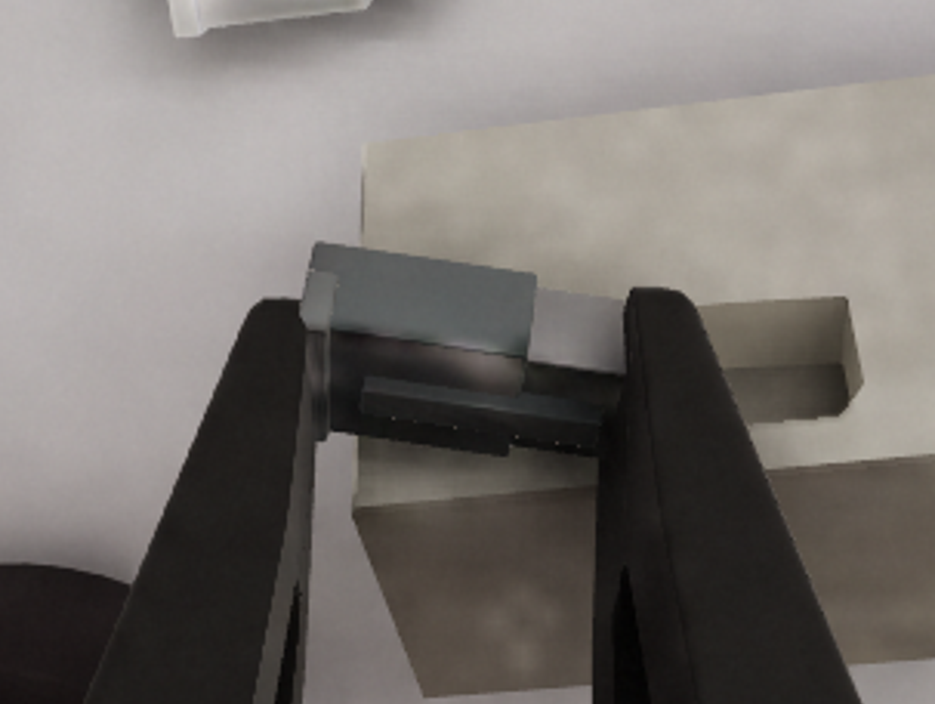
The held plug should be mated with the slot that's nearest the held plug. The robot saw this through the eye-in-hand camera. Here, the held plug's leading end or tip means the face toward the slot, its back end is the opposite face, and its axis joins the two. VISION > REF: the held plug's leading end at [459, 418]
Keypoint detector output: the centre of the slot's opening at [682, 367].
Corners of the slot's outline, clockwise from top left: [508, 325], [846, 290], [870, 413], [513, 447]
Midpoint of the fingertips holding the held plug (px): [463, 337]
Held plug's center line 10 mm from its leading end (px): [470, 328]
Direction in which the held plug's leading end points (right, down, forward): [-0.06, 0.53, 0.85]
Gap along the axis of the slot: 4 mm
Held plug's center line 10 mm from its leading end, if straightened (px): [432, 320]
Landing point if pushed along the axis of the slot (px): [467, 449]
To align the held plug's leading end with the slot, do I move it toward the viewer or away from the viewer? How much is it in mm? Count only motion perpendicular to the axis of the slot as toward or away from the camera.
Away, 4 mm
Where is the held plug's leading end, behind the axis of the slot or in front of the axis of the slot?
In front
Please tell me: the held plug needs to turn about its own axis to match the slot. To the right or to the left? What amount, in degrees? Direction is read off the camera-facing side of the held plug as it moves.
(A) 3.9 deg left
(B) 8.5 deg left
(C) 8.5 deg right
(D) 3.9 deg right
C
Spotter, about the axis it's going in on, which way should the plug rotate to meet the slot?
Counterclockwise
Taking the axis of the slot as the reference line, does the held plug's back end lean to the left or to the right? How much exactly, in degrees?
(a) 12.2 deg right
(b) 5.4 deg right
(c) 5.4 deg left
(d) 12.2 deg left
a
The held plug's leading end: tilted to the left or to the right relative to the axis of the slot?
Left
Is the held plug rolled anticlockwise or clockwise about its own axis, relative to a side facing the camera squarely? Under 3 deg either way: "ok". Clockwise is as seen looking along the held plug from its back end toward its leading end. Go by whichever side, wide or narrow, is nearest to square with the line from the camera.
ok
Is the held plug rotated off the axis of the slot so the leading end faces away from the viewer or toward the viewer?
Away
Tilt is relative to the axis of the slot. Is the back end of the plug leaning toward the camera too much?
Yes
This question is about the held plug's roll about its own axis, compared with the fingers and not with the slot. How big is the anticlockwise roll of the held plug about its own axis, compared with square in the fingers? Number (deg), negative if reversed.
-6.6
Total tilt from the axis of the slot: 13.2 deg
